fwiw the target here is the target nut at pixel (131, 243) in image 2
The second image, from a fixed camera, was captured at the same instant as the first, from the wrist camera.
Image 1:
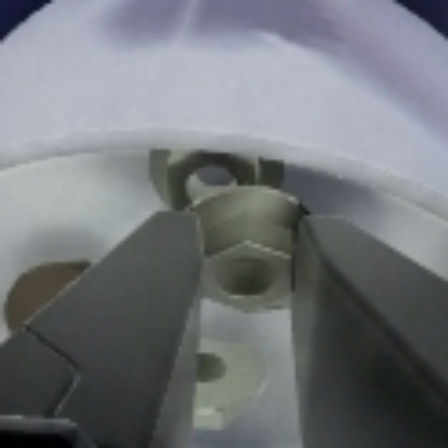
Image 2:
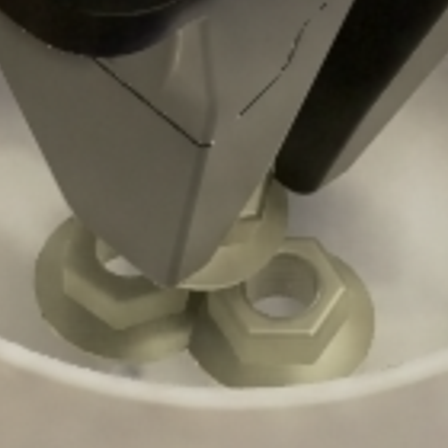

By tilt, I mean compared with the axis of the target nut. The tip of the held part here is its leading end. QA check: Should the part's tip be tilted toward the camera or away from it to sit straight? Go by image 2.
The tip should be tilted 5° toward the camera.
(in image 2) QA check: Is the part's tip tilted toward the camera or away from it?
The tip is tilted 5° away from the camera.
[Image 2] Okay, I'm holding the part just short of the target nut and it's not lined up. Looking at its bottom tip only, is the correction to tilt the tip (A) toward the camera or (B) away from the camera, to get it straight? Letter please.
A
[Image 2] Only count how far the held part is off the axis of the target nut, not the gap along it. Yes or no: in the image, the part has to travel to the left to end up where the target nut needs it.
Yes
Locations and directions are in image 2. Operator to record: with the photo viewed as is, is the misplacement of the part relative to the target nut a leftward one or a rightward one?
Rightward
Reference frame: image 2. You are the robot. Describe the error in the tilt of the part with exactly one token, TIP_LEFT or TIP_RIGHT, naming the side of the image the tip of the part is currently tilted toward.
TIP_LEFT
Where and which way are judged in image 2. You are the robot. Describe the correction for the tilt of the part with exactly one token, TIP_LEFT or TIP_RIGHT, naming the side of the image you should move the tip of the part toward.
TIP_RIGHT
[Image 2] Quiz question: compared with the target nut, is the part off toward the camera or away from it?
Away from it
